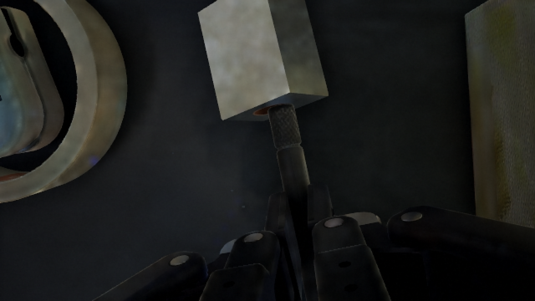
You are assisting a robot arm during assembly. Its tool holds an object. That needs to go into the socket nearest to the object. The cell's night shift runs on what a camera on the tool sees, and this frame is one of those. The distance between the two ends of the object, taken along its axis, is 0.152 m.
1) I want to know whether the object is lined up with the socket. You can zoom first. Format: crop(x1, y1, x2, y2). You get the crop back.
crop(200, 60, 330, 190)
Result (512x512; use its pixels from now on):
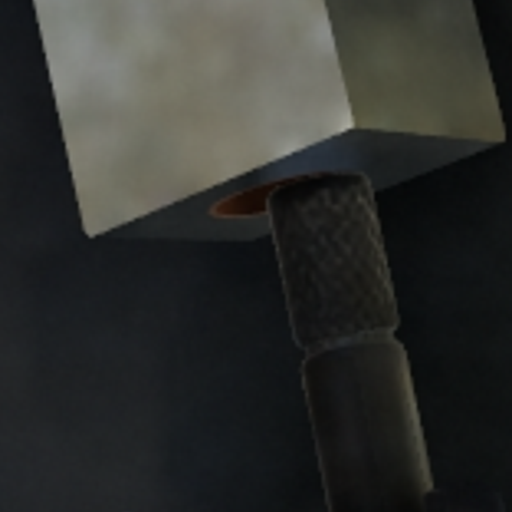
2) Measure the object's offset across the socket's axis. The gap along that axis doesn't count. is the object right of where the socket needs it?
yes
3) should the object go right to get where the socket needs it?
no
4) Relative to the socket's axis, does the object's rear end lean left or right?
left
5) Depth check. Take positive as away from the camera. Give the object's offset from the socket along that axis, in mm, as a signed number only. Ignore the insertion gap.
-8
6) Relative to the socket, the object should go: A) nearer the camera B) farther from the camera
B
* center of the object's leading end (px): (316, 182)
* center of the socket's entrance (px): (286, 194)
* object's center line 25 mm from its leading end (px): (374, 467)
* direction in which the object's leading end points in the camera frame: [-0.20, -0.98, 0.07]
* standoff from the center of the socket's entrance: 1 mm
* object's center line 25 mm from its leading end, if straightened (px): (383, 464)
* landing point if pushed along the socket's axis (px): (312, 167)
